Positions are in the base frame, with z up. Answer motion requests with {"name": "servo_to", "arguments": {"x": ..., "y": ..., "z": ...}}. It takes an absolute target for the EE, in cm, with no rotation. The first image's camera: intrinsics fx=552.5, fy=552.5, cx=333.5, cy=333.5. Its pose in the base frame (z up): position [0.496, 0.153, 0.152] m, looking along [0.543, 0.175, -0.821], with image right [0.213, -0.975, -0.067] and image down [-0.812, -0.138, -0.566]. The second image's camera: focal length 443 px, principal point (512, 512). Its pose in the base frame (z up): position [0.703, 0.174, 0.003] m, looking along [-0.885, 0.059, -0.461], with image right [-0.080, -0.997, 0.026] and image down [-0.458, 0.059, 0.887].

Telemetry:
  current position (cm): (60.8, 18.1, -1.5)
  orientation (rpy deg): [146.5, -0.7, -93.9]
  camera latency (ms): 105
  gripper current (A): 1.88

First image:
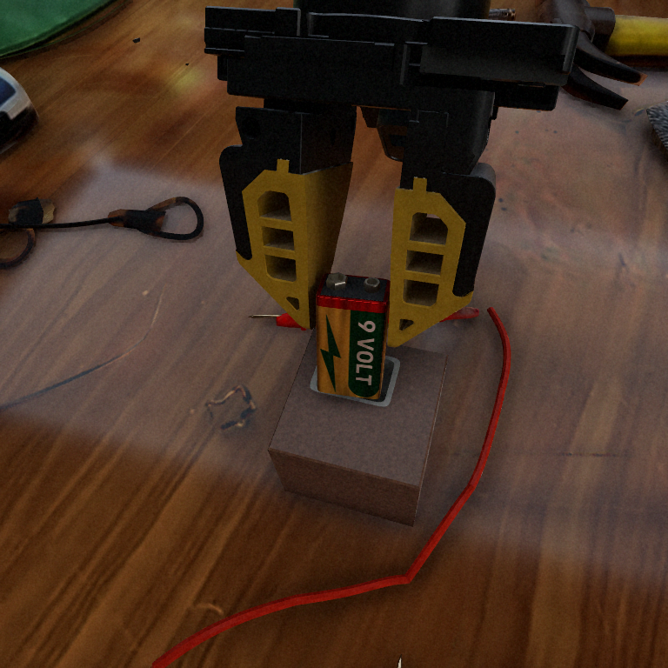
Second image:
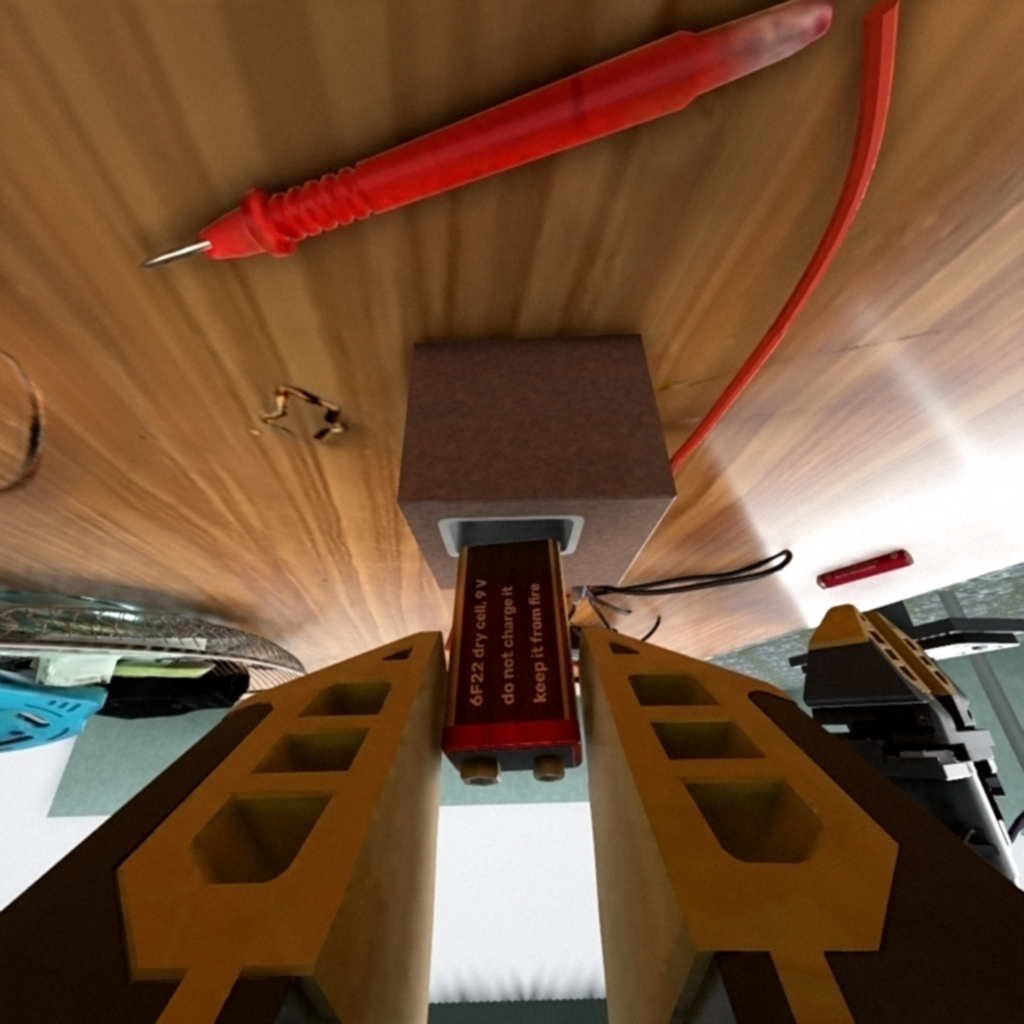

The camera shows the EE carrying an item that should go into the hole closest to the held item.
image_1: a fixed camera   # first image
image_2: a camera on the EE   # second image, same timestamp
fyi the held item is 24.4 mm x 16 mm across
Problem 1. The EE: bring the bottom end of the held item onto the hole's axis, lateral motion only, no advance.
{"name": "servo_to", "arguments": {"x": 61.4, "y": 18.0, "z": -1.5}}
